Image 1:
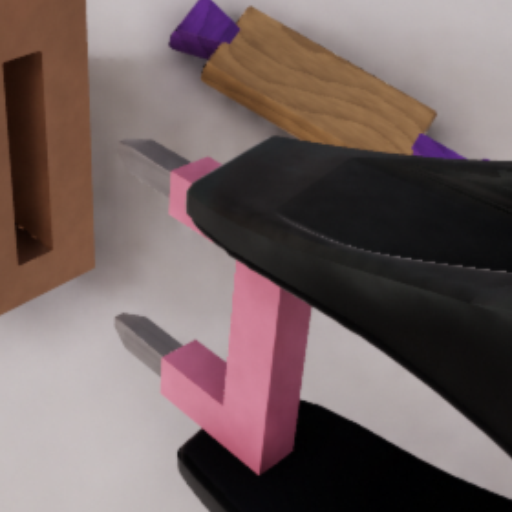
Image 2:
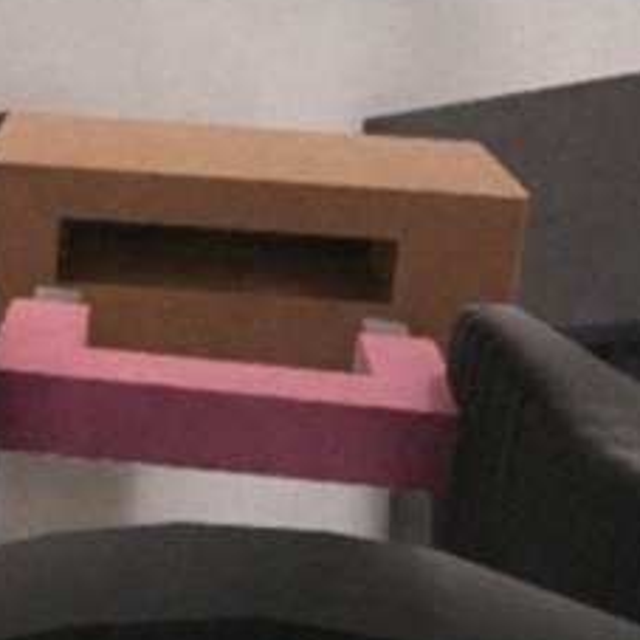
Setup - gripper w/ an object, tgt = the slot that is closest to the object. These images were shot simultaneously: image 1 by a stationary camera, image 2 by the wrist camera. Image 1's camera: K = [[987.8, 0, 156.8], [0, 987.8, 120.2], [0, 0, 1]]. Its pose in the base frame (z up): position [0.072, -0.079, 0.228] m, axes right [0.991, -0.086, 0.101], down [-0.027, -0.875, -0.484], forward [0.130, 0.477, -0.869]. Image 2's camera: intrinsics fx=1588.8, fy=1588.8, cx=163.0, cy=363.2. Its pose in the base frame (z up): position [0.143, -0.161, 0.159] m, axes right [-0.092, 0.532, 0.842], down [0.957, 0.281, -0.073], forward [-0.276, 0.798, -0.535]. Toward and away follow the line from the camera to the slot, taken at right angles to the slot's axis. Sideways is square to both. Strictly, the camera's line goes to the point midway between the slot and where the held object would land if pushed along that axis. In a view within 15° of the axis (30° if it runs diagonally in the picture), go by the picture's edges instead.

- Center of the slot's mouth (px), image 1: (29,162)
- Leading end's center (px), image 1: (120,236)
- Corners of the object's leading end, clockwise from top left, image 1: (115,139), (129,134), (124,322), (111,328)
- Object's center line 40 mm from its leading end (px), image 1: (290,355)
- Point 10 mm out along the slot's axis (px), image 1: (60,182)
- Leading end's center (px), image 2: (218,313)
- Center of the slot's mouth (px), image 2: (226,261)
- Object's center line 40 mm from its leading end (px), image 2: (222,432)
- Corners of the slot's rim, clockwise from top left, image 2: (58,217), (399,240), (391,304), (55,281)
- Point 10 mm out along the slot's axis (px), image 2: (229,281)
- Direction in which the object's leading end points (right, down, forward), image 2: [0.02, -0.30, 0.95]
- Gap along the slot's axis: 29 mm
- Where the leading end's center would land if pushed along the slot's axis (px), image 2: (211,249)
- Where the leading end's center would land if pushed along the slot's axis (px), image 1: (23,174)
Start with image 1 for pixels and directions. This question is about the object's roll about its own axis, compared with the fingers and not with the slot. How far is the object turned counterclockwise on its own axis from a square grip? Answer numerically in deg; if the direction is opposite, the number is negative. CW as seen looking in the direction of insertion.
-3
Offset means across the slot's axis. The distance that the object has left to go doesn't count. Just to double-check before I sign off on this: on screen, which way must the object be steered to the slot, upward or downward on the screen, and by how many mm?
Upward, 3 mm
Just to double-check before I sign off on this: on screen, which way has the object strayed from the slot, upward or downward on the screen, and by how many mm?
Downward, 3 mm
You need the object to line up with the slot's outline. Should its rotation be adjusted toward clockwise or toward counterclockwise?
It should be adjusted toward counterclockwise.
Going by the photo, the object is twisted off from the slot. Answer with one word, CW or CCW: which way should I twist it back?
CCW
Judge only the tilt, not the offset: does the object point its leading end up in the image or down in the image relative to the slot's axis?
Up
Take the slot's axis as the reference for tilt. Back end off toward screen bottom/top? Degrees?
Toward screen bottom, 2°
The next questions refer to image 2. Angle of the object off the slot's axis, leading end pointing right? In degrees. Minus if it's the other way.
1
